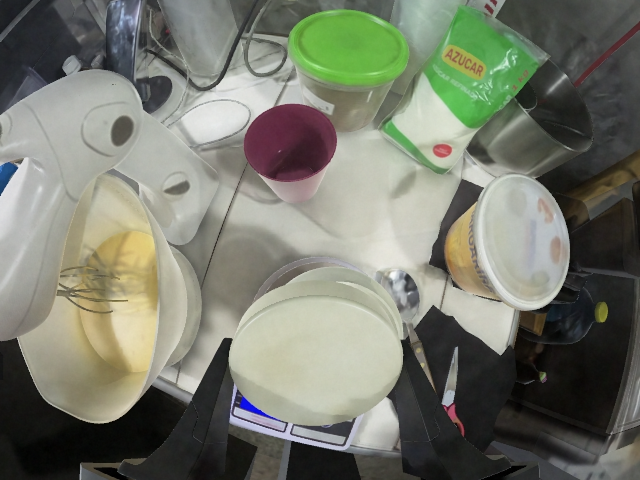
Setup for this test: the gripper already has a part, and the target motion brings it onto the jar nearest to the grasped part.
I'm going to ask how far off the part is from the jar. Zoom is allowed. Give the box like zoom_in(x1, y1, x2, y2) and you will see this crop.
zoom_in(120, 140, 460, 480)
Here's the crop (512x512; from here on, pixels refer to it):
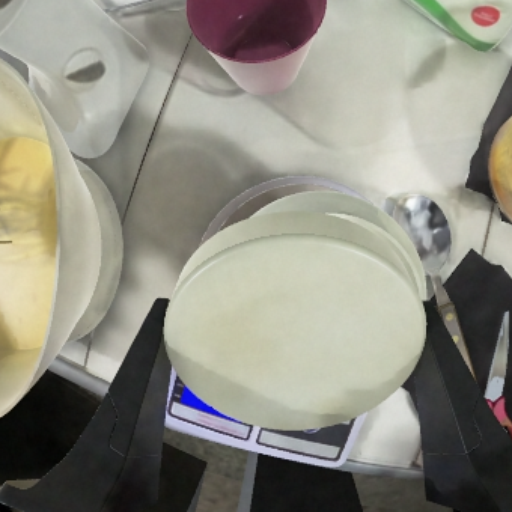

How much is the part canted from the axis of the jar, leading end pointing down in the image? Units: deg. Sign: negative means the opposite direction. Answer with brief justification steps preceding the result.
Leading end at (294, 321)
10 mm back along its center line: (295, 342)
If it were straight, that would be at (295, 328)
The difference has a component of 14.7 px down in the image
At about 3.19 px/mm, that's 14.7 / 3.19 = 4.6 mm
Its back end leans asin(4.6 / 10) = 27° that way, so its leading end points up in the image
Answer: -27

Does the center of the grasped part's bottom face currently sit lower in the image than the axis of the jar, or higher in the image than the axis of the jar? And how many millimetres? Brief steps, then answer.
Leading end at (294, 321), jar at (329, 311)
Gap along the axis ≈ 18.1 mm
Pushed straight on, it lands at (294, 312)
Its miss has a component of 1.0 px down in the image
Scale that way ≈ 2.67 px/mm
Offset = 1.0 / 2.67 = 0.4 mm
Answer: 0.4 mm lower
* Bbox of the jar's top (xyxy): [230, 212, 423, 402]
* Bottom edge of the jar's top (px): (328, 402)
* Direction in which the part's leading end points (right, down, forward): [-0.04, -0.26, 0.96]
